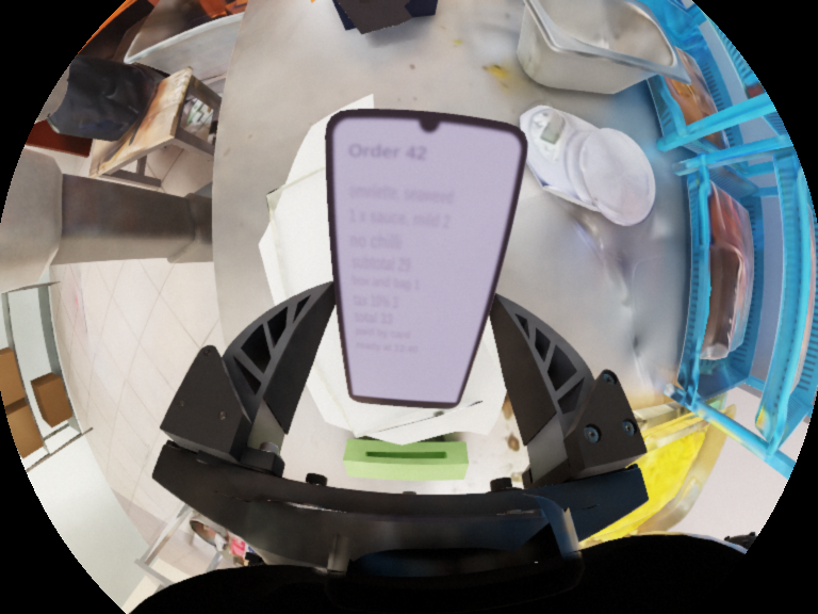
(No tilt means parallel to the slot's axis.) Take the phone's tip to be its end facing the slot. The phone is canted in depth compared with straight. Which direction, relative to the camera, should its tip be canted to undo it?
Toward the camera
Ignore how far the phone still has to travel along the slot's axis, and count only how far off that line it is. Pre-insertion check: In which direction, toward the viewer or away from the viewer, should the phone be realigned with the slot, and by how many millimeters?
Away from the viewer, 13.5 mm
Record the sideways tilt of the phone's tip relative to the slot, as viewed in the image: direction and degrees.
Left, 4°
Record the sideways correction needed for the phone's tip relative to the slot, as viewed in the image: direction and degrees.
Right, 4°
